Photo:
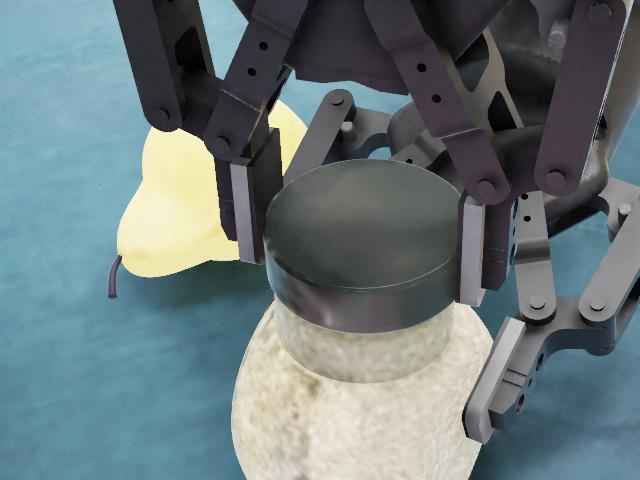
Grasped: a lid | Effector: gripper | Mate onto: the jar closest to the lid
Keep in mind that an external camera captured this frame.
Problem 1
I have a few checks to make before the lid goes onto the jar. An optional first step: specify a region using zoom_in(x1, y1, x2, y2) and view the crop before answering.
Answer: zoom_in(260, 110, 610, 460)
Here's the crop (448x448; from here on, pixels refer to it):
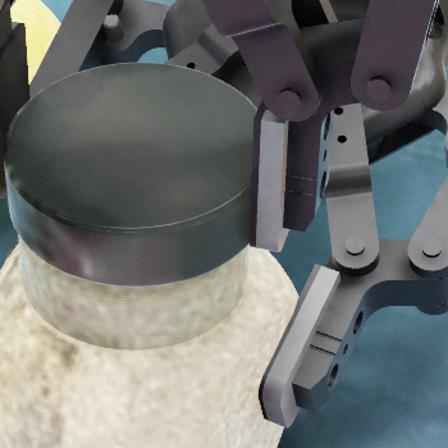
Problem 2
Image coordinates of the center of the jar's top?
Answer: (133, 217)
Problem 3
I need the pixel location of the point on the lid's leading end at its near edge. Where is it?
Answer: (139, 290)
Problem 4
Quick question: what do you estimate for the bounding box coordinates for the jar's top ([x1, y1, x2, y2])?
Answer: [17, 145, 250, 299]
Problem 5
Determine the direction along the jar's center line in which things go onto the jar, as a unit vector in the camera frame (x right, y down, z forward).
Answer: [0.03, 0.77, 0.63]
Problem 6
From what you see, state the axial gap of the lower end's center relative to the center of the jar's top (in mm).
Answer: 5 mm
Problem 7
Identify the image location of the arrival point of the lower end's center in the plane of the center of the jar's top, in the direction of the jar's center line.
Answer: (138, 214)
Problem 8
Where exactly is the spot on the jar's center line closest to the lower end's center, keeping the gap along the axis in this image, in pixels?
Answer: (133, 201)
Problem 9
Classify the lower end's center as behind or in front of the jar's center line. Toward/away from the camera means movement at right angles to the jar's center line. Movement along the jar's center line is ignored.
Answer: behind
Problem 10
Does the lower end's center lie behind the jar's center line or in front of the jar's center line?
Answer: behind
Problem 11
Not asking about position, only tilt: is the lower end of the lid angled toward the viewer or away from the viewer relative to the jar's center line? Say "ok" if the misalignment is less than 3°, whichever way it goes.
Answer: ok
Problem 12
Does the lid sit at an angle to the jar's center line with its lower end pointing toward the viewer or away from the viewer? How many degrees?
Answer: away, 1°
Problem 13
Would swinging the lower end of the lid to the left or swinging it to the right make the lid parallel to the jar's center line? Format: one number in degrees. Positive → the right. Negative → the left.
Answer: -1
